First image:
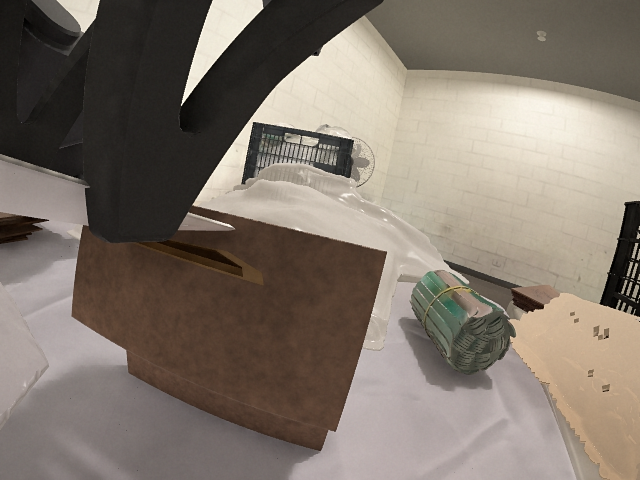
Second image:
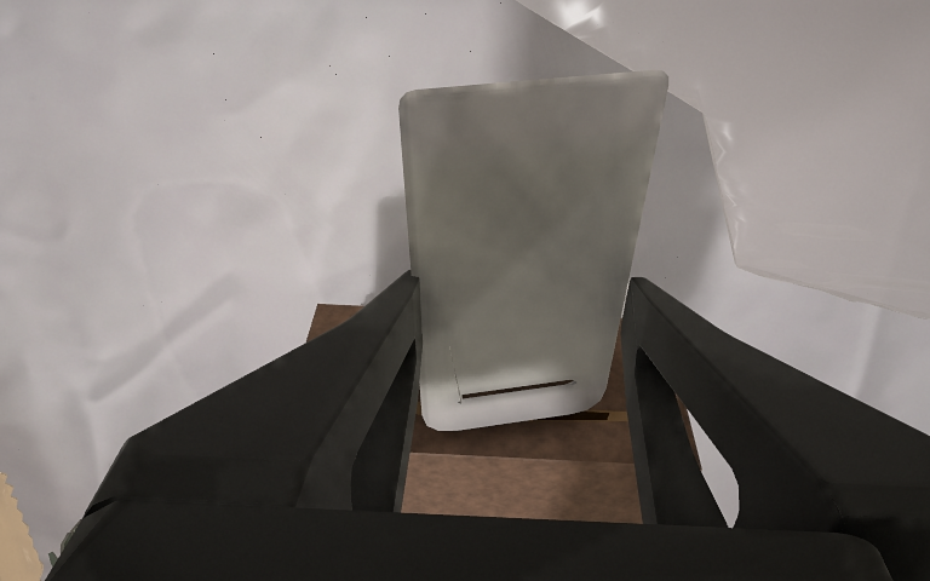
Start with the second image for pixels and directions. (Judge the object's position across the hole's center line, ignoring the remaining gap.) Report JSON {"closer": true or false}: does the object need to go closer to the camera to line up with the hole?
{"closer": false}
